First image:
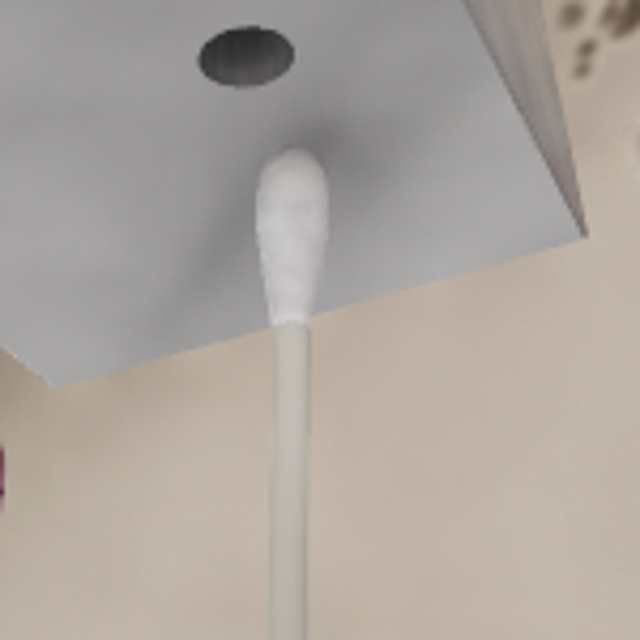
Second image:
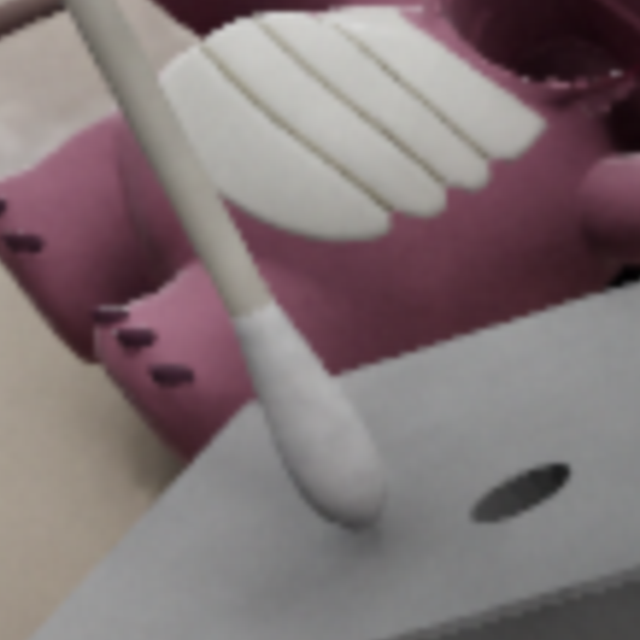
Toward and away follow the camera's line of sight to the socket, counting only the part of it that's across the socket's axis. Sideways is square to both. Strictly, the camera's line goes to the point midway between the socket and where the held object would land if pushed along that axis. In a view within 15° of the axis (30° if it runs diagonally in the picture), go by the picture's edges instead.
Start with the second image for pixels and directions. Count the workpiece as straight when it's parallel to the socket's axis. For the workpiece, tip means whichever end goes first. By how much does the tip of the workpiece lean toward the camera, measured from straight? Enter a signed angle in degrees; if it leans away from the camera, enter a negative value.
6°
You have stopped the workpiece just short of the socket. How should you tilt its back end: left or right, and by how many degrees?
Left, 3°
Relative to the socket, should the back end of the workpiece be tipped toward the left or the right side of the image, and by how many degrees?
Toward the left side, 3 degrees
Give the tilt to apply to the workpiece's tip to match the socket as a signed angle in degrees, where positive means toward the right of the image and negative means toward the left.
+3°
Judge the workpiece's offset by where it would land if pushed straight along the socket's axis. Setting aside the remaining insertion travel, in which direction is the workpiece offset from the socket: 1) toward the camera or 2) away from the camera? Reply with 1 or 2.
2
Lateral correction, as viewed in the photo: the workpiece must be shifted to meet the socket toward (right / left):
Right
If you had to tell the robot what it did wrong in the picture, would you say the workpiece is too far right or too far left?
I'd say it's too far left.
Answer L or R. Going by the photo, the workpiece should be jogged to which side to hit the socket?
R
